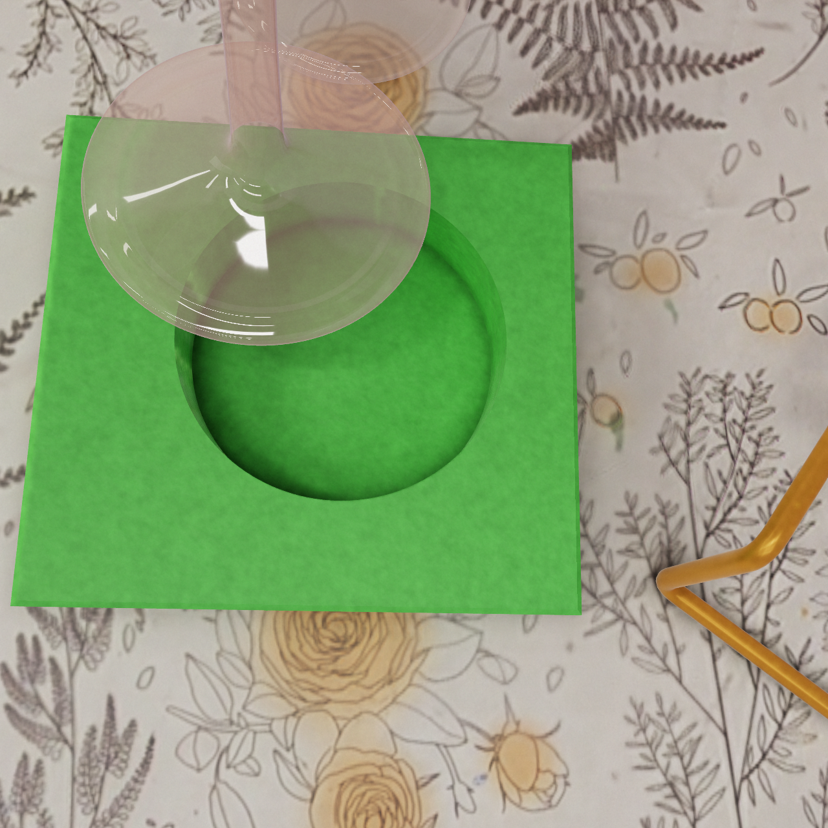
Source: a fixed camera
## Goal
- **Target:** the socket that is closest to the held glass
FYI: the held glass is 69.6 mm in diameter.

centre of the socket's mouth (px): [343, 335]
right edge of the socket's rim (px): [503, 313]
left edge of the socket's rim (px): [175, 357]
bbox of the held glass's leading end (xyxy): [84, 49, 429, 347]
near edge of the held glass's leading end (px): [283, 346]
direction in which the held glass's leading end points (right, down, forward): [-0.14, 0.29, 0.95]
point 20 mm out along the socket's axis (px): [342, 304]
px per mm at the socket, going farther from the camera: 4.5
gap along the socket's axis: 12.3 mm
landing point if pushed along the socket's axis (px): [267, 215]
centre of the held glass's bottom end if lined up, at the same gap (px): [342, 317]

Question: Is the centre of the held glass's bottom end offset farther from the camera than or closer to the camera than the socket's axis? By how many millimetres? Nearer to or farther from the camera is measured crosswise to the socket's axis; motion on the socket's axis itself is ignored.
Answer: farther, 29.3 mm

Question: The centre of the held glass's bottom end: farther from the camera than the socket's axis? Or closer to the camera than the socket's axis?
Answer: farther

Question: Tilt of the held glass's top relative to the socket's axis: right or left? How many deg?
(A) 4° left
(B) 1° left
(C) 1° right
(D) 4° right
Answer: D

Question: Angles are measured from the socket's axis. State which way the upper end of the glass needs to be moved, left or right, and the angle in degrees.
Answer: Left, 4 degrees

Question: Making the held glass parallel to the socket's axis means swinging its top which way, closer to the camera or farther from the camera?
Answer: closer

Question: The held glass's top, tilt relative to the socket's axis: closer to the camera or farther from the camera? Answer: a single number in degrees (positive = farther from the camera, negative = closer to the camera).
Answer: 5
